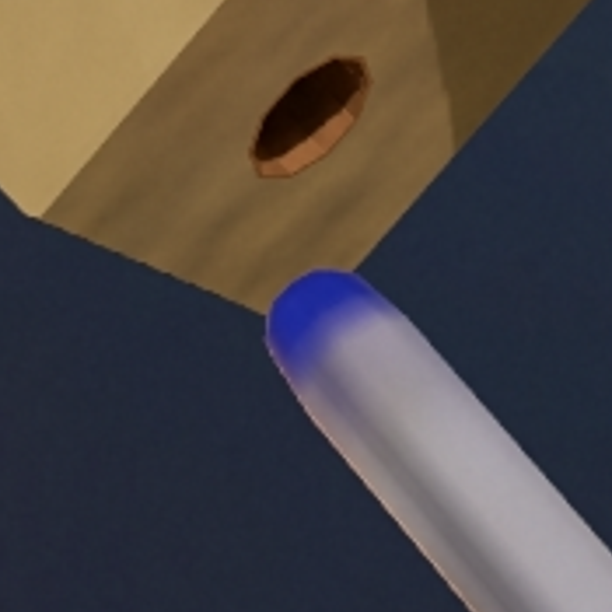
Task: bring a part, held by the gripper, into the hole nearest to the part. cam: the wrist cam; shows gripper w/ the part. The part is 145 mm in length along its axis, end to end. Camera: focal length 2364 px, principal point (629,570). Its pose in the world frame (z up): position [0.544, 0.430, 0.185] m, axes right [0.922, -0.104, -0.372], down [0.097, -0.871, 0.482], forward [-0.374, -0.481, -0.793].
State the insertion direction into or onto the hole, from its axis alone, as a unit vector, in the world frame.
[-0.79, 0.53, -0.29]

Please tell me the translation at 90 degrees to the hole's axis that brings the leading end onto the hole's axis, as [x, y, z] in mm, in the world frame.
[5.1, 4.6, -5.7]

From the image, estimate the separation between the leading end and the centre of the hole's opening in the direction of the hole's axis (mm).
9.0 mm

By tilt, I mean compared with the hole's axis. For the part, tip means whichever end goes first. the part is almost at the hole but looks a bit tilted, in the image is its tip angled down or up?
its tip is angled up.

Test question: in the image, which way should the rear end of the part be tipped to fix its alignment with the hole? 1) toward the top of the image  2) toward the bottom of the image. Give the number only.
1

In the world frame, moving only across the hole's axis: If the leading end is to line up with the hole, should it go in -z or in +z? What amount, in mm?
-z, 5.7 mm

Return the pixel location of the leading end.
(301,299)

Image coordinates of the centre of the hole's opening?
(311,117)

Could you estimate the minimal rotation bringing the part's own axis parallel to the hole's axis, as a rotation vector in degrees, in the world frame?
[1, 3, 3]

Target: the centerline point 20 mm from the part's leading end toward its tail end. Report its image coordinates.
(490,523)

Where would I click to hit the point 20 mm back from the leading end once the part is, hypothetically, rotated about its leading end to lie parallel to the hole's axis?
(506,507)
